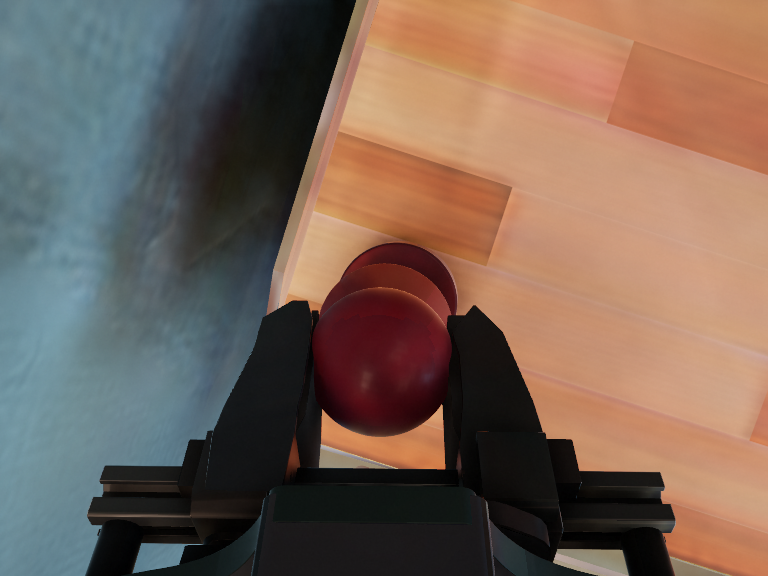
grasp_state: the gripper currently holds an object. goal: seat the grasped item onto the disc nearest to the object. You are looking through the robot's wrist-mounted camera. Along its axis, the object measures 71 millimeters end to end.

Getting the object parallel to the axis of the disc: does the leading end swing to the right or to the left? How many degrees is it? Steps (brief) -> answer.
Leading end at (385, 331)
50 mm back along its center line: (381, 357)
If it were straight, that would be at (383, 362)
The difference has a component of 1.3 px to the left
At about 4.63 px/mm, that's 1.3 / 4.63 = 0.3 mm
Its rear end leans asin(0.3 / 50) = 0° that way
Answer: 0°

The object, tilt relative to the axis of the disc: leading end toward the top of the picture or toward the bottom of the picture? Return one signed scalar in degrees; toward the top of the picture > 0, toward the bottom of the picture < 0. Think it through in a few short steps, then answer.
Leading end at (385, 331)
50 mm back along its center line: (381, 357)
If it were straight, that would be at (383, 362)
The difference has a component of 4.4 px toward the top of the picture
At about 4.58 px/mm, that's 4.4 / 4.58 = 1.0 mm
Its rear end leans asin(1.0 / 50) = 1° that way, so its leading end points toward the bottom of the picture
Answer: -1

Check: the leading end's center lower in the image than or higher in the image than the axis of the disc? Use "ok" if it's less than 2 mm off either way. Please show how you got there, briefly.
Leading end at (385, 331), disc at (396, 303)
Gap along the axis ≈ 28.2 mm
Pushed straight on, it lands at (386, 319)
Its miss has a component of 16.0 px toward the bottom of the picture
Scale that way ≈ 3.03 px/mm
Offset = 16.0 / 3.03 = 5.3 mm
Answer: Lower
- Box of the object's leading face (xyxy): [318, 263, 452, 397]
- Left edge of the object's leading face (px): (317, 331)
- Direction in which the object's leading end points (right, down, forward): [0.02, -0.05, 1.00]
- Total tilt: 1°
